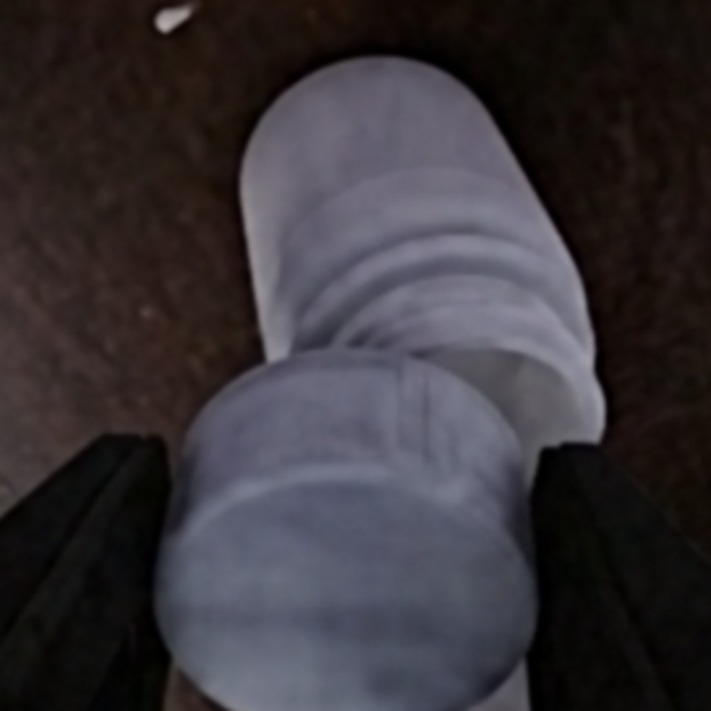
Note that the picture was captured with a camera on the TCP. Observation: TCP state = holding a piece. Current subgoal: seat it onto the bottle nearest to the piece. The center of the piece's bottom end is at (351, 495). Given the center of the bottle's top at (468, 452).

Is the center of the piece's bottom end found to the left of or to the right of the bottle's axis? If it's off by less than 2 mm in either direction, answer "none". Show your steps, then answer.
Leading end at (351, 495), bottle at (468, 452)
Gap along the axis ≈ 5.0 mm
Pushed straight on, it lands at (342, 457)
Its miss has a component of 122.3 px left
Scale that way ≈ 11.41 px/mm
Offset = 122.3 / 11.41 = 10.7 mm
=> Left
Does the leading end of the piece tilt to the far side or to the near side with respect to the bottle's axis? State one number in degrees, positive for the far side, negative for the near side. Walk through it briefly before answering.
Leading end at (351, 495)
10 mm back along its center line: (346, 576)
If it were straight, that would be at (370, 580)
The difference has a component of 8.9 px to the near side
At about 8.9 px/mm, that's 8.9 / 8.9 = 1.0 mm
Its back end leans asin(1.0 / 10) = 6° that way, so its leading end points to the far side
=> 6
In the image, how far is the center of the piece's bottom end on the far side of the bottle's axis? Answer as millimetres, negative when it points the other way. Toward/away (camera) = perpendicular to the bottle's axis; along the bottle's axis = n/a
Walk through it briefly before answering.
Leading end at (351, 495), bottle at (468, 452)
Gap along the axis ≈ 5.0 mm
Pushed straight on, it lands at (342, 457)
Its miss has a component of 29.3 px to the near side
Scale that way ≈ 8.56 px/mm
Offset = 29.3 / 8.56 = 3.4 mm
=> -3.4
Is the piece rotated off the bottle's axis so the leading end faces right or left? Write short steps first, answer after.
Leading end at (351, 495)
10 mm back along its center line: (346, 576)
If it were straight, that would be at (370, 580)
The difference has a component of 20.9 px left
At about 12.84 px/mm, that's 20.9 / 12.84 = 1.6 mm
Its back end leans asin(1.6 / 10) = 9° that way, so its leading end points right
=> Right
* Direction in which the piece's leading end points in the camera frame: [-0.01, -0.62, 0.78]
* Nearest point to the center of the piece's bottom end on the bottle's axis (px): (481, 489)
